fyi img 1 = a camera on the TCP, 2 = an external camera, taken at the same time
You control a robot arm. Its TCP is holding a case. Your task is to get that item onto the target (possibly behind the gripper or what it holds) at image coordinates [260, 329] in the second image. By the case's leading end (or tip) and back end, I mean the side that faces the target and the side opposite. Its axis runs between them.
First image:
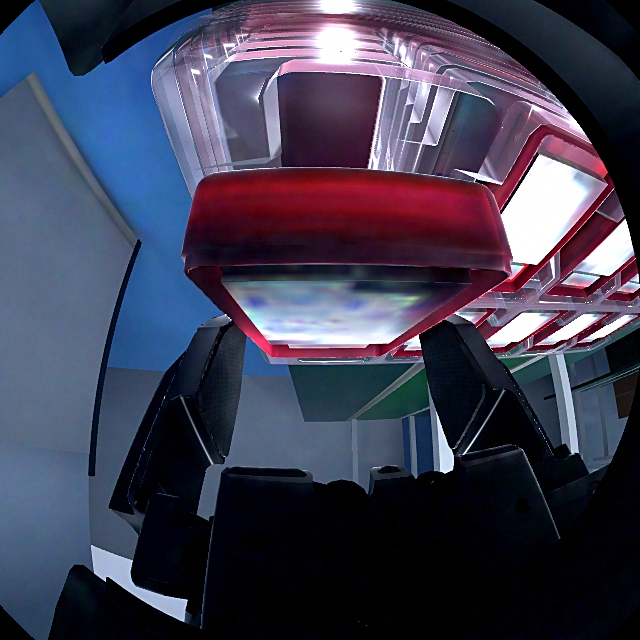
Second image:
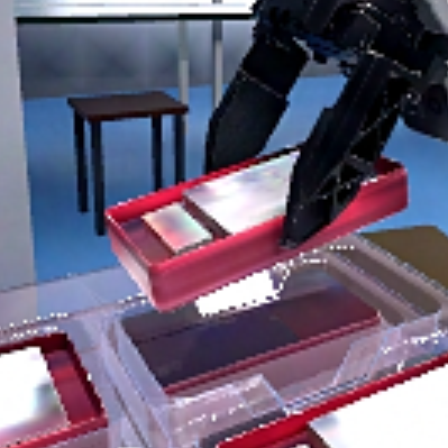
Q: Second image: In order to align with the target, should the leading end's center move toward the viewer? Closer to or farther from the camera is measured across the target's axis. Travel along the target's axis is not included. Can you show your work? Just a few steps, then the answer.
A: The second image: leading end at (264, 229), target at (260, 329)
The first image: leading end at (333, 281), target at (324, 188)
Let g be the gap along the axis, d the offset away from the second image's camera, and s the offset to the right in the second image
s ≈ 0.8 mm
In the second image it looks 40.3 mm out along the axis: 0.85 g + 0.53 d = 40.3
In the first image it looks 2.1 mm across the axis (right is positive): -0.85 d + 0.53 s = 2.1
Solving: g = 48.6 mm, d = -2.0 mm
Answer: no
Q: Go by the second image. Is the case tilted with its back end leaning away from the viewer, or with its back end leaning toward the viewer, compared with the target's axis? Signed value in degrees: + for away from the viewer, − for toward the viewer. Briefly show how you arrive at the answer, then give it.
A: If it were straight, the case would be seen about 66° from end-on
It's seen about 61° from end-on
Its back end leans 66 - 61 = 5° toward the viewer, so its leading end points away from the viewer
Answer: -5
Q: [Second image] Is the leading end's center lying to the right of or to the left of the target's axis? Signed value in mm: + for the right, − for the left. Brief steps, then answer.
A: Leading end at (264, 229), target at (260, 329)
Gap along the axis ≈ 48.7 mm
Pushed straight on, it lands at (262, 332)
Its miss has a component of 1.9 px to the right
Scale that way ≈ 2.28 px/mm
Offset = 1.9 / 2.28 = 0.8 mm
Answer: 0.8
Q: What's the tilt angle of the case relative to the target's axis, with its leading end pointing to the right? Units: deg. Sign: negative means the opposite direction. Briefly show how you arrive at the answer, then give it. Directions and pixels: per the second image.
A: Leading end at (264, 229)
10 mm back along its center line: (261, 208)
If it were straight, that would be at (264, 207)
The difference has a component of 3.7 px to the left
At about 2.42 px/mm, that's 3.7 / 2.42 = 1.5 mm
Its back end leans asin(1.5 / 10) = 9° that way, so its leading end points to the right
Answer: 9
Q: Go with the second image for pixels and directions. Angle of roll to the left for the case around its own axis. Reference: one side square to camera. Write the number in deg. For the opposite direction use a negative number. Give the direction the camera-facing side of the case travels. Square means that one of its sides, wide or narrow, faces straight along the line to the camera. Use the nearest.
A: -24
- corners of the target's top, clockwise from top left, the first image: (273, 67), (387, 71), (352, 261), (289, 261)
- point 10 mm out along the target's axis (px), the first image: (325, 203)
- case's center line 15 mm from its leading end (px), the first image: (334, 323)
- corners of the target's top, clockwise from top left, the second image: (121, 344), (341, 282), (386, 316), (151, 393)
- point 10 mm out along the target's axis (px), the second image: (260, 309)
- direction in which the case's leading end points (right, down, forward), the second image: [0.10, 0.93, 0.36]
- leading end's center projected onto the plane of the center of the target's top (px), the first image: (329, 189)
